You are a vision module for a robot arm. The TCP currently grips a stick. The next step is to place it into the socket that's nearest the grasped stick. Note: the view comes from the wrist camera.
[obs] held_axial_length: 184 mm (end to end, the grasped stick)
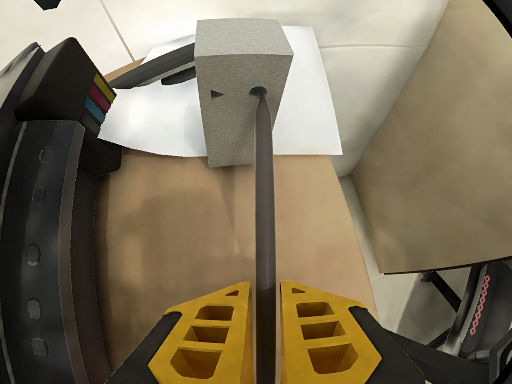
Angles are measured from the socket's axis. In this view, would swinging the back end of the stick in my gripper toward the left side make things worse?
Yes

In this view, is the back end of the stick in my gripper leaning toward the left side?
Yes

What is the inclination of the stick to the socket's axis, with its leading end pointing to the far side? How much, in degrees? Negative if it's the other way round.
-3

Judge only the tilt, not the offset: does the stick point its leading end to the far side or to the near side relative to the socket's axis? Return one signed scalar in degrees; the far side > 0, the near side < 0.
-3

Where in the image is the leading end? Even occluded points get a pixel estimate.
(262, 93)

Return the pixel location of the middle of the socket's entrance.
(257, 92)

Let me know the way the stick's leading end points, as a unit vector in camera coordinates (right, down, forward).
[-0.01, -0.96, 0.29]

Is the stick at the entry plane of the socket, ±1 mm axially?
yes

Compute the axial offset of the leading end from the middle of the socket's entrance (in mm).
0 mm

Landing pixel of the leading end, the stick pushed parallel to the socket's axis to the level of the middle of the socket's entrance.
(262, 93)

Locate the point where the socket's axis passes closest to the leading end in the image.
(257, 93)
